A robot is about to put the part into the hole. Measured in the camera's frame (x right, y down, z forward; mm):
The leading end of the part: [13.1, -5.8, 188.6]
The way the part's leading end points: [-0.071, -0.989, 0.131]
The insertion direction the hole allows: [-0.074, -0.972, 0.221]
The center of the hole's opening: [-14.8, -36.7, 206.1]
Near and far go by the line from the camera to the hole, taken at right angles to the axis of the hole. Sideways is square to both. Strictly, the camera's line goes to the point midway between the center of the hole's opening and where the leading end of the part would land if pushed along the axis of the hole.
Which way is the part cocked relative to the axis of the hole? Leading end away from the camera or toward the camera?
toward
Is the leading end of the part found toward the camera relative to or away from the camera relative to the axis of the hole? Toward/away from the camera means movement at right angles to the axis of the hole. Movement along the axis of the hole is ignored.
toward
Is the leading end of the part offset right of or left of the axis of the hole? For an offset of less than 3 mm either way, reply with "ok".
right
